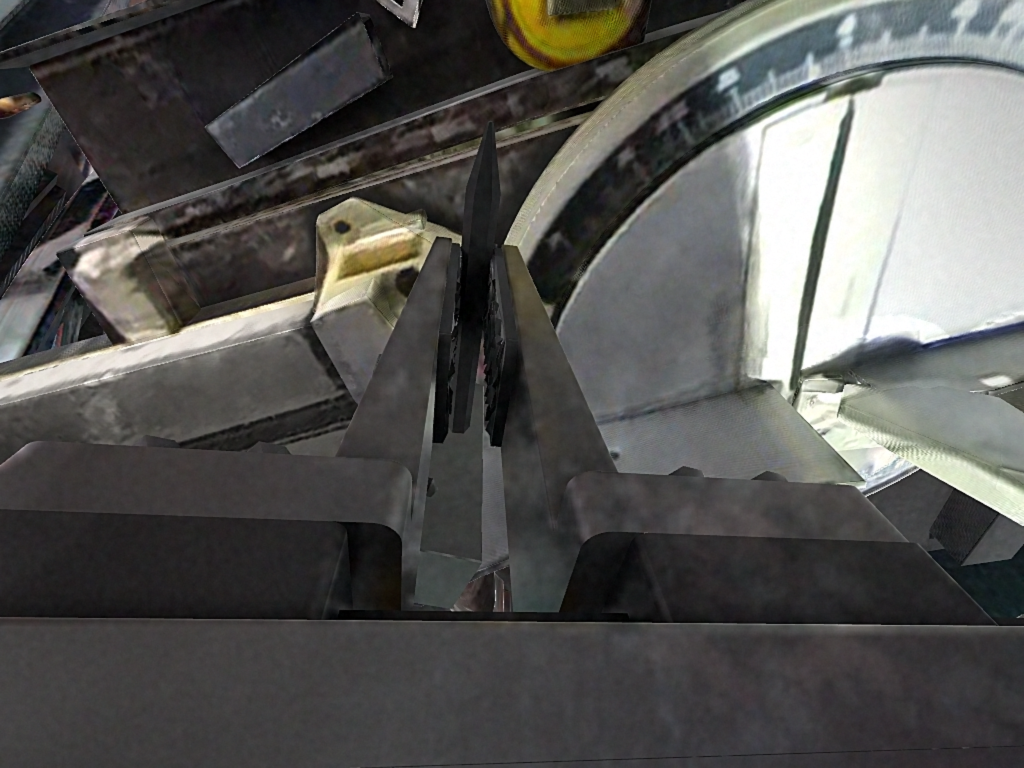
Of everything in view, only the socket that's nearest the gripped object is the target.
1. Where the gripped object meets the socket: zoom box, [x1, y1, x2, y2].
[340, 350, 530, 540]
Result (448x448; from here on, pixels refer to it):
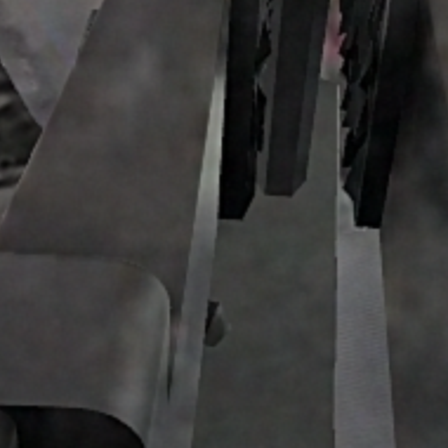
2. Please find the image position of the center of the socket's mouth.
[201, 321]
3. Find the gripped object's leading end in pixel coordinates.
[279, 179]
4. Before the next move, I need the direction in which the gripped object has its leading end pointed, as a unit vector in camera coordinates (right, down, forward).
[-0.15, 0.70, 0.69]
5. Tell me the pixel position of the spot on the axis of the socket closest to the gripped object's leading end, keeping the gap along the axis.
[264, 185]
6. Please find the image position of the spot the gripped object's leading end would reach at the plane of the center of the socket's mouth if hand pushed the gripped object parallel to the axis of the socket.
[216, 313]
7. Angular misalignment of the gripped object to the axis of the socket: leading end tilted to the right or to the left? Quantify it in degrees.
Right, 12 deg
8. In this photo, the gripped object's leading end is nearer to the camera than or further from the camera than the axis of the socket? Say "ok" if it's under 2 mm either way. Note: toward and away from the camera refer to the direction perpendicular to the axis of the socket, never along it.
Further
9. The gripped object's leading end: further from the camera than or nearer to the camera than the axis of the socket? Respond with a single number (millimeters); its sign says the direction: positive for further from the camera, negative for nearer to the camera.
2.6
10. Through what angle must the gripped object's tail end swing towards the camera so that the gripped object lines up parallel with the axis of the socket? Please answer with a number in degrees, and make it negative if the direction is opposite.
-11
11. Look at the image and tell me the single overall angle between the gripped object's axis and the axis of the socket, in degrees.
17 deg
